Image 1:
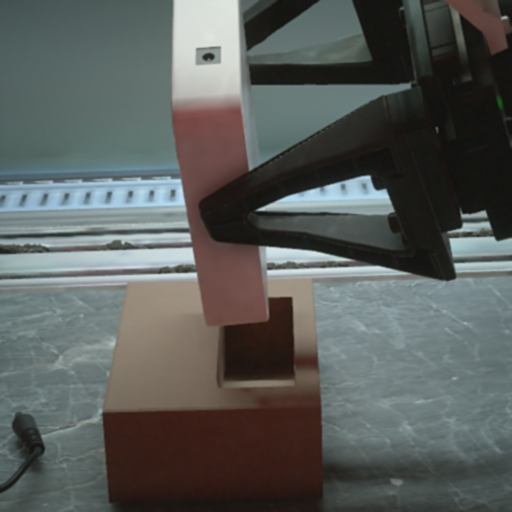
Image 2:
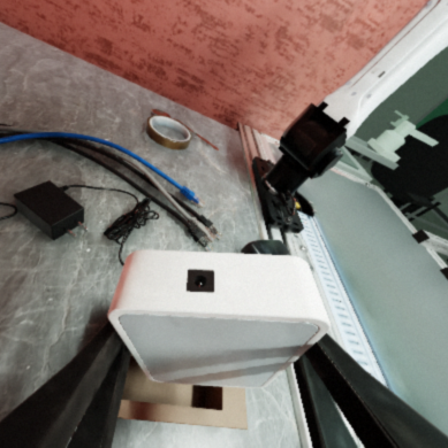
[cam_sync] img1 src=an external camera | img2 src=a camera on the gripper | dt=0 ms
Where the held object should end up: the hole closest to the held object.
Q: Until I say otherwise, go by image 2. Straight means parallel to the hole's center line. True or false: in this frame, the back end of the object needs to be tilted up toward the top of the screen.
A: False
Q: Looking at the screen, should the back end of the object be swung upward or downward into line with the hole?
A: downward
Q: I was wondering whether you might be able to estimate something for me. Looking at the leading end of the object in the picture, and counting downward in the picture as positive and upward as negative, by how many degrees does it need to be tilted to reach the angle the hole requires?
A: -11°
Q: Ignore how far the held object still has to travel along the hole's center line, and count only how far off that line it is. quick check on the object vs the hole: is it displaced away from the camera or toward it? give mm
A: away from the camera, 15 mm
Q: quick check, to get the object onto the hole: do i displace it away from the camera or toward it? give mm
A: toward the camera, 15 mm
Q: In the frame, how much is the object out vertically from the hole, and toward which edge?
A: 1 mm, toward the top edge
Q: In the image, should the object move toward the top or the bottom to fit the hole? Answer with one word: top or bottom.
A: bottom
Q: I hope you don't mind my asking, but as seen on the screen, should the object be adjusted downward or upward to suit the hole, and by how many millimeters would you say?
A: Downward, 1 mm
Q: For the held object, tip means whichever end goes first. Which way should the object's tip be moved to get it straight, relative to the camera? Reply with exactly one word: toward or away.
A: toward
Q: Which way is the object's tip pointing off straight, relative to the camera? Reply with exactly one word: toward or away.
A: away
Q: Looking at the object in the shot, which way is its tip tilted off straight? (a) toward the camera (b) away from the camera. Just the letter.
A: b
